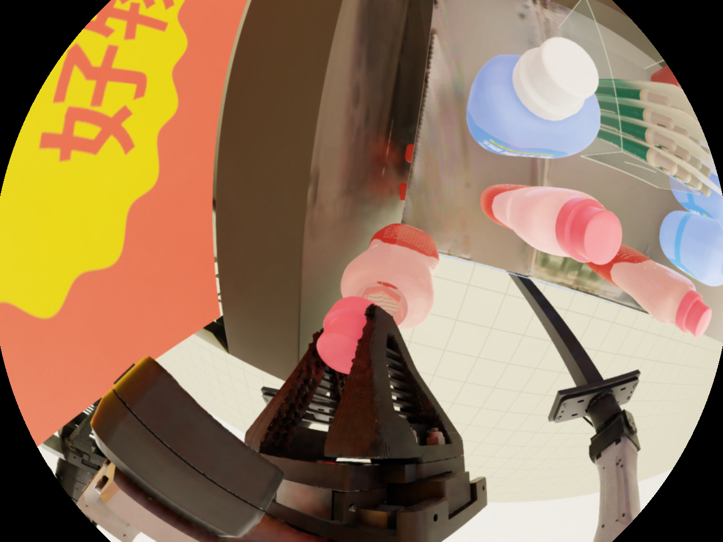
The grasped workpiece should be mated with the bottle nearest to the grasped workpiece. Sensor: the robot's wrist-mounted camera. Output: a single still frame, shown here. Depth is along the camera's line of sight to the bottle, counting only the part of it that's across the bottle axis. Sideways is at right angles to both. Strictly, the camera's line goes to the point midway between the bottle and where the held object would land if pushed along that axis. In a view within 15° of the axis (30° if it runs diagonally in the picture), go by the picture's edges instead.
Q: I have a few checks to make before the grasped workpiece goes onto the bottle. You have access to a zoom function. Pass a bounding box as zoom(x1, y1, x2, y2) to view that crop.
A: zoom(300, 250, 440, 390)
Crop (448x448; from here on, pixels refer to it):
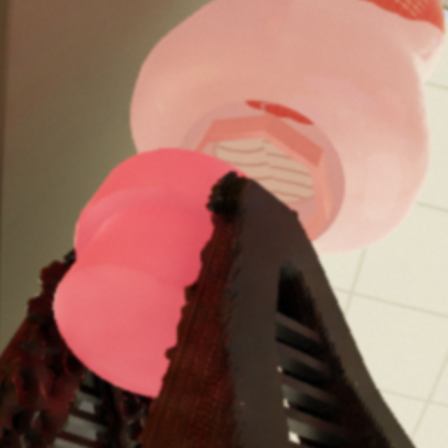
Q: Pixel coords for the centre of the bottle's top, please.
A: [248, 201]
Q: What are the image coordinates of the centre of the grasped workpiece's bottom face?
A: [190, 237]
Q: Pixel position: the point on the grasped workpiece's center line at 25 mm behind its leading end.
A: [137, 329]
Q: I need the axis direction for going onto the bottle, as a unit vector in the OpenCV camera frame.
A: [0.27, -0.33, 0.90]
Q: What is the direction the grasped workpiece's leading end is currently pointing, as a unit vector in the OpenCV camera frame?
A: [0.32, -0.40, 0.86]
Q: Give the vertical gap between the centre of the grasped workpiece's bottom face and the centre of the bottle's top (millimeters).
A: 14.5 mm
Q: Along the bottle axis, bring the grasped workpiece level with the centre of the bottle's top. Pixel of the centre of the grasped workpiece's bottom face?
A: [211, 199]
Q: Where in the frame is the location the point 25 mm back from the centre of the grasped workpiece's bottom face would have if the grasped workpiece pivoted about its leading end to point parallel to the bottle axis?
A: [144, 321]
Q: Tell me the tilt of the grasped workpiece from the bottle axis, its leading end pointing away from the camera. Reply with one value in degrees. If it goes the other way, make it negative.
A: -5
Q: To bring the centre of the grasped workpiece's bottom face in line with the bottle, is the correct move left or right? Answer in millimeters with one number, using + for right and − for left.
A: 6.5
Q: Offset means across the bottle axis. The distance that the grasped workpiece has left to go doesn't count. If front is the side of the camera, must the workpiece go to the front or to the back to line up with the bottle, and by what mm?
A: To the front, 3.3 mm.
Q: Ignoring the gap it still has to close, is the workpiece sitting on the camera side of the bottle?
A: No
